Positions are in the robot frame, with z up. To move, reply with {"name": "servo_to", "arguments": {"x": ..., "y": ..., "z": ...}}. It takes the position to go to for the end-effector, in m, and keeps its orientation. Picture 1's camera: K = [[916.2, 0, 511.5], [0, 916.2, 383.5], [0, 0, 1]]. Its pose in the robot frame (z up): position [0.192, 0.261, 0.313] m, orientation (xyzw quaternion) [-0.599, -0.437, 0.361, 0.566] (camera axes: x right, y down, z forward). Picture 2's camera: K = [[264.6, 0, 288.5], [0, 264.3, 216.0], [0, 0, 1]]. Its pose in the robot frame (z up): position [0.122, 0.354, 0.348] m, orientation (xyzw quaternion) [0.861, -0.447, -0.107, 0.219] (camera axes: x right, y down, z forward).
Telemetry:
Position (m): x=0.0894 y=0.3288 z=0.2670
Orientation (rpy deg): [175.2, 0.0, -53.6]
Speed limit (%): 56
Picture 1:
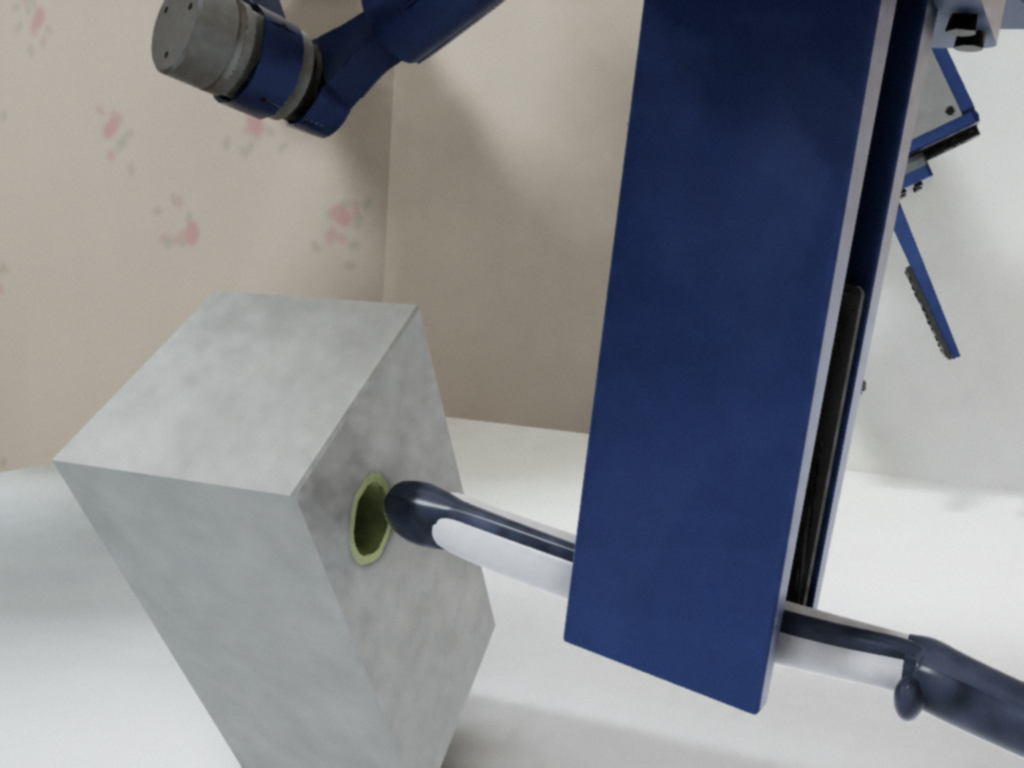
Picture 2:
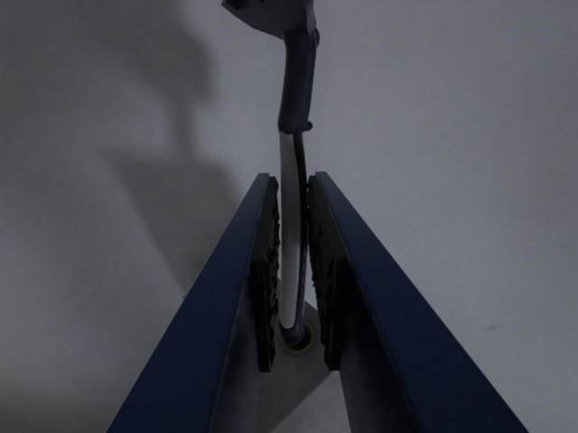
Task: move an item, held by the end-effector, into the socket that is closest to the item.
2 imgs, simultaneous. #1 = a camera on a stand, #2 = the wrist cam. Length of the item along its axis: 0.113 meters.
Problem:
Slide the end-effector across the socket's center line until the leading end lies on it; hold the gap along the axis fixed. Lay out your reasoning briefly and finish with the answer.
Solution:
Now at x=0.0894 y=0.3288 z=0.2670
Move by x=0.0013 y=-0.0011 z=-0.0025
x: 0.0894 + 0.0013 = 0.0907
y: 0.3288 - 0.0011 = 0.3277
z: 0.2670 - 0.0025 = 0.2645
So: {"name": "servo_to", "arguments": {"x": 0.0907, "y": 0.3277, "z": 0.2645}}
